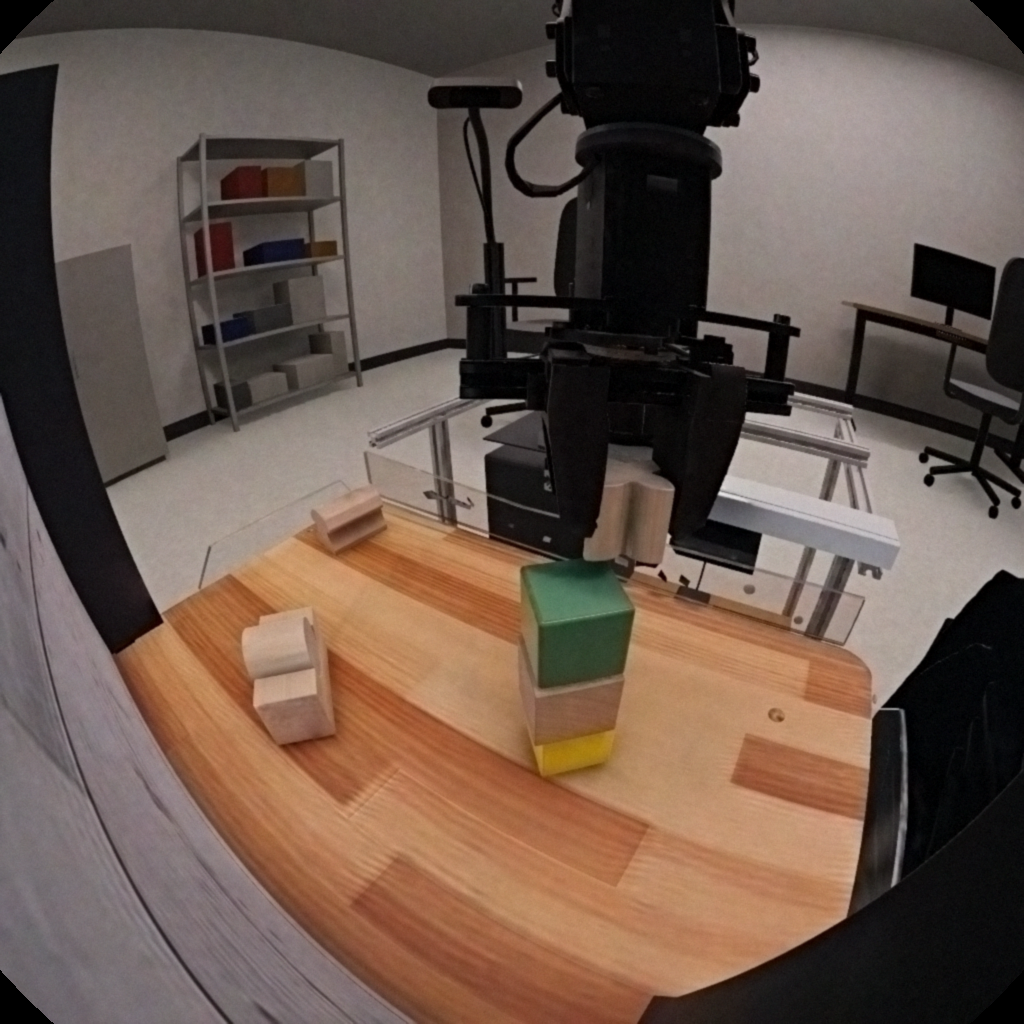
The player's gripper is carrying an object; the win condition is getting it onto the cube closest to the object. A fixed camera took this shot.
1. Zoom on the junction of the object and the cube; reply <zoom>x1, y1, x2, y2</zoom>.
<zoom>440, 370, 790, 720</zoom>
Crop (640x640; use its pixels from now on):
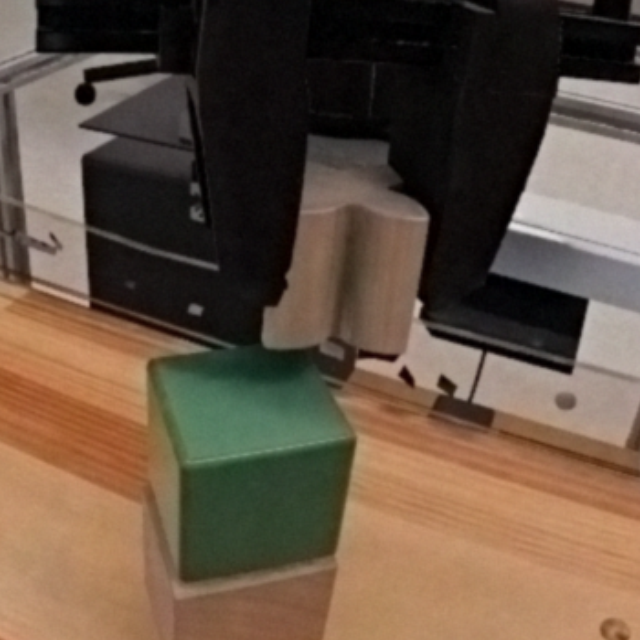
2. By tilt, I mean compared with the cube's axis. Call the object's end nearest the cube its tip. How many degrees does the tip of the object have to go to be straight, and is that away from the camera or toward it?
3°, away from the camera
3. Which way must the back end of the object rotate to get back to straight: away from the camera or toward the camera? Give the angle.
Toward the camera, 3°
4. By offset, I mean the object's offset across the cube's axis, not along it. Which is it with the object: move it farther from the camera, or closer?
Move it closer to the camera, 15.3 mm.
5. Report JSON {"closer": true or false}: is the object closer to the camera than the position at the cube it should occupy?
{"closer": false}
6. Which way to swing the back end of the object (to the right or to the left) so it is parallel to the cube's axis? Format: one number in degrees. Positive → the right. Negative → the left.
-1
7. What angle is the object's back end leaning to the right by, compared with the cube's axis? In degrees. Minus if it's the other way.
1
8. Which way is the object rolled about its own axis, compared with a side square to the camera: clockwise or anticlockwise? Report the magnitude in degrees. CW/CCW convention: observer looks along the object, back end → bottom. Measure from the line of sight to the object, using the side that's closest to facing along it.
anticlockwise, 9°
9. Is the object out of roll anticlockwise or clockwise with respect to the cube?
clockwise
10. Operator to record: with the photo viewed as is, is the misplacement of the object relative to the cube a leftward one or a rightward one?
Rightward
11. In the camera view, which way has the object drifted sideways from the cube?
To the right
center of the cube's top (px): (247, 394)
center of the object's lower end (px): (330, 317)
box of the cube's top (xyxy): [144, 335, 361, 466]
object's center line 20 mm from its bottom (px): (343, 210)
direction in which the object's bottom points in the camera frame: [0.00, 0.90, 0.44]
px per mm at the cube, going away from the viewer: 3.7
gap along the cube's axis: 6.6 mm
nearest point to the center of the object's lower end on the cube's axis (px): (249, 361)
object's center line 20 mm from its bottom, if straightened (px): (340, 212)
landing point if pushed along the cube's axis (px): (327, 348)
